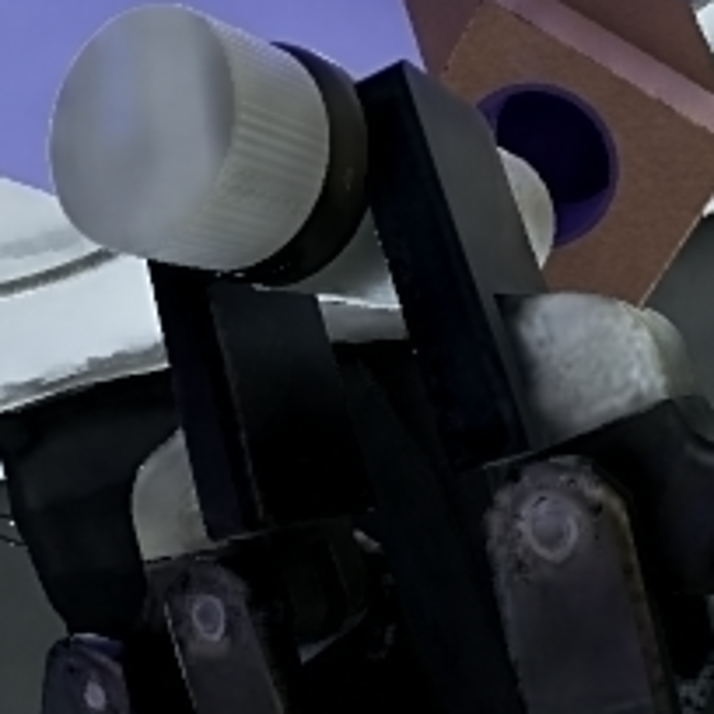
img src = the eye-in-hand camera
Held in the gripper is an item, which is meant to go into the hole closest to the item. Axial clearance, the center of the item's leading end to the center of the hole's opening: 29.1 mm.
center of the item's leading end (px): (484, 228)

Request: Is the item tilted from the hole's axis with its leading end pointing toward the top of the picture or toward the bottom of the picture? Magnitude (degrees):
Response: 21° down

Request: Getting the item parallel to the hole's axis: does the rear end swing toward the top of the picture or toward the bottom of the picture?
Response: down
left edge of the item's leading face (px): (415, 223)
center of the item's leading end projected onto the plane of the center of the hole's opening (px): (523, 185)
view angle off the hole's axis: 16°
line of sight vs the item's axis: 22°

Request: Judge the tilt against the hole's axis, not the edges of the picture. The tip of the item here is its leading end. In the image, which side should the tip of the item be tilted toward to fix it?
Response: Left

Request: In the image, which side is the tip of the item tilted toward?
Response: Right

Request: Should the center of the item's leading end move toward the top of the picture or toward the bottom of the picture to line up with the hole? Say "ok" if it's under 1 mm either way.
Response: up

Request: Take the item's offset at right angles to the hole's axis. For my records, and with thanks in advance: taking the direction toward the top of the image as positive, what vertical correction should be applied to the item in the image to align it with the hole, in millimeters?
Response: +3.5 mm
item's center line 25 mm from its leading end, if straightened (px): (435, 280)
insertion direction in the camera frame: [0.32, -0.17, 0.93]
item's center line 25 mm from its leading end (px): (413, 208)

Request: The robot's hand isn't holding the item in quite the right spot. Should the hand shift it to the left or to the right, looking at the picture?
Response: It should shift it to the right.

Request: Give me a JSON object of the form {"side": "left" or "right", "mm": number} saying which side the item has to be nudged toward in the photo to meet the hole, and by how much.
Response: {"side": "right", "mm": 1.7}
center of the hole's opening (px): (533, 167)
